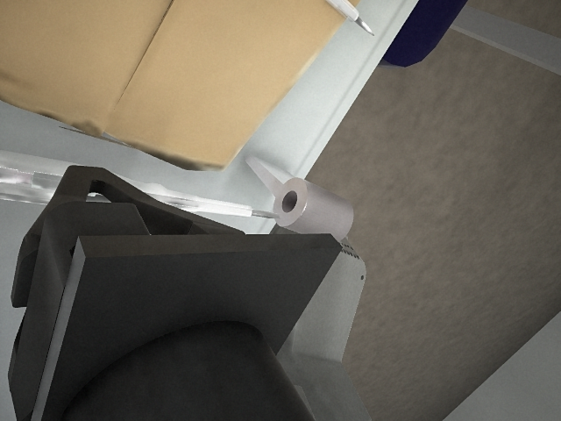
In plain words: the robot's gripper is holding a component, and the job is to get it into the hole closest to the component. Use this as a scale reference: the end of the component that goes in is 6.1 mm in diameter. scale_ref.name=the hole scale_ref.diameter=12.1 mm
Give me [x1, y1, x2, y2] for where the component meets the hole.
[210, 160, 320, 270]
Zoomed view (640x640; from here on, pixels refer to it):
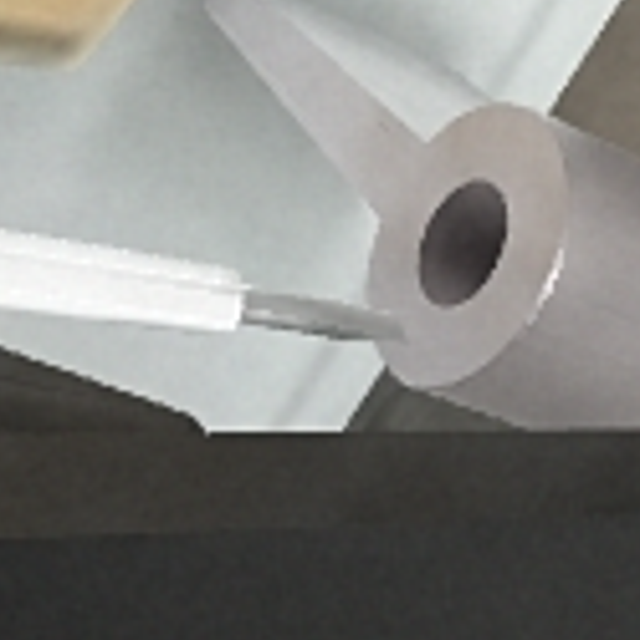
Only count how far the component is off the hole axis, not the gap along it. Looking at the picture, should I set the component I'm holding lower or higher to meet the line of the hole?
higher
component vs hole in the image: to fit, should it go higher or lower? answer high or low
high
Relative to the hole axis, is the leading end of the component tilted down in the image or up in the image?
Up
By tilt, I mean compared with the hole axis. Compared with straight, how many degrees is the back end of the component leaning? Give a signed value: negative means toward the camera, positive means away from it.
+5°
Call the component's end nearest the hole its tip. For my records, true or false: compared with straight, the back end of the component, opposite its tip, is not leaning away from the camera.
False
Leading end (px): (398, 328)
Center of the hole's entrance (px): (462, 243)
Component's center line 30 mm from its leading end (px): (82, 281)
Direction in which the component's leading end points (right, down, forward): [0.86, 0.13, 0.49]
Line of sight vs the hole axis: 54°
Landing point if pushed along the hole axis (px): (437, 343)
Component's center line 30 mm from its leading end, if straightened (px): (115, 221)
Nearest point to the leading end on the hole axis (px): (424, 227)
